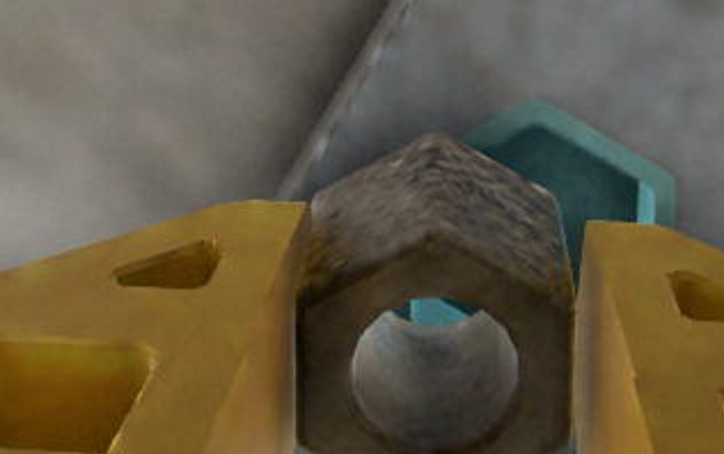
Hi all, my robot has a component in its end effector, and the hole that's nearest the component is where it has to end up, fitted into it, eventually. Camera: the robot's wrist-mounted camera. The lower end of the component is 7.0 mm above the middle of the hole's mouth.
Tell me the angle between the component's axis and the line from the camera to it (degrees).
29 deg

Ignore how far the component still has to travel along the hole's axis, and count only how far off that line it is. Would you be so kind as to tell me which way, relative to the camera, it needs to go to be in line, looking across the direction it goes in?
Away from the camera

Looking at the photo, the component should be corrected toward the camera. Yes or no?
No

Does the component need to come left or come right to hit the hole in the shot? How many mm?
Right, 7.2 mm

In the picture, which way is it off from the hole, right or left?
left

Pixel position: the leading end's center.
[434, 261]

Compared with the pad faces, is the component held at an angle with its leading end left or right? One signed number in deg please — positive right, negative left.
-2

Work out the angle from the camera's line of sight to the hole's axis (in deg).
20 deg

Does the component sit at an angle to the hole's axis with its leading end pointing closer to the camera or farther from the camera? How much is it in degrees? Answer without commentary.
closer, 8 deg

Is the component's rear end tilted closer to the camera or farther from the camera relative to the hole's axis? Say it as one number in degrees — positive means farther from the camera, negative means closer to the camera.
+8

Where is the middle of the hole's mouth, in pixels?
[532, 257]

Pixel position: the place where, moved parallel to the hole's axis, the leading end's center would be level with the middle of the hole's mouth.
[434, 228]

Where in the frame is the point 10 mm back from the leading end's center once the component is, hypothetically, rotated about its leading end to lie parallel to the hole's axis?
[434, 318]
